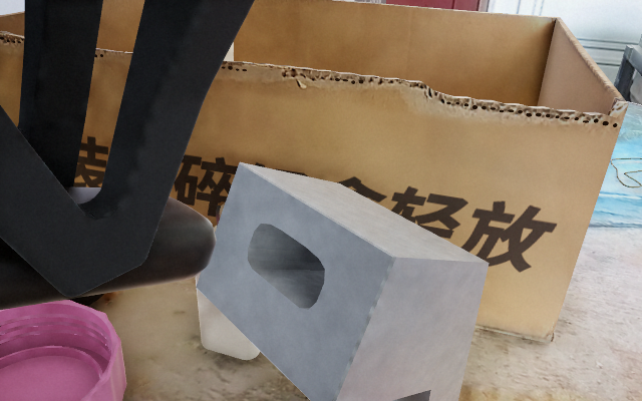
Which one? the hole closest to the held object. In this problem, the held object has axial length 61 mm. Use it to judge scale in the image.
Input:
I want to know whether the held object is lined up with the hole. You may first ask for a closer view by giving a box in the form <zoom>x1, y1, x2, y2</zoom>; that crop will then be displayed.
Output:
<zoom>90, 120, 360, 390</zoom>
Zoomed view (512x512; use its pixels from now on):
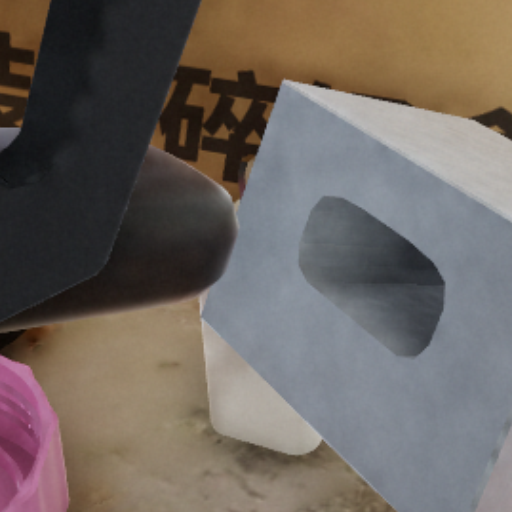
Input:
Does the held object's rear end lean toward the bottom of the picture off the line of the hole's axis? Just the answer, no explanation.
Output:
Yes
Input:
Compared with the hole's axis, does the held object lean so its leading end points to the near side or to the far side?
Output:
Far side
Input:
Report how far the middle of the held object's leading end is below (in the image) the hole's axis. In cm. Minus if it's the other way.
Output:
-0.7
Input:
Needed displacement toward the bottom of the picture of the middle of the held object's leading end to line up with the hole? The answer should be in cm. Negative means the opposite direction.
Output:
+0.7
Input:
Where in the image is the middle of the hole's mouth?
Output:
[366, 271]
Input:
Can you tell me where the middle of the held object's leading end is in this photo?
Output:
[196, 207]
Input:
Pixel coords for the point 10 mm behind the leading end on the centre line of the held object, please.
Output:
[129, 211]
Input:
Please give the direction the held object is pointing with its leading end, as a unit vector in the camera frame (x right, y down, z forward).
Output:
[0.57, 0.00, 0.82]
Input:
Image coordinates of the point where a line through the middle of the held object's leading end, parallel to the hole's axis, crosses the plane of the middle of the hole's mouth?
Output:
[371, 222]
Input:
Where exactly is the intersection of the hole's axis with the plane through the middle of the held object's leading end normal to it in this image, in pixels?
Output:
[190, 264]
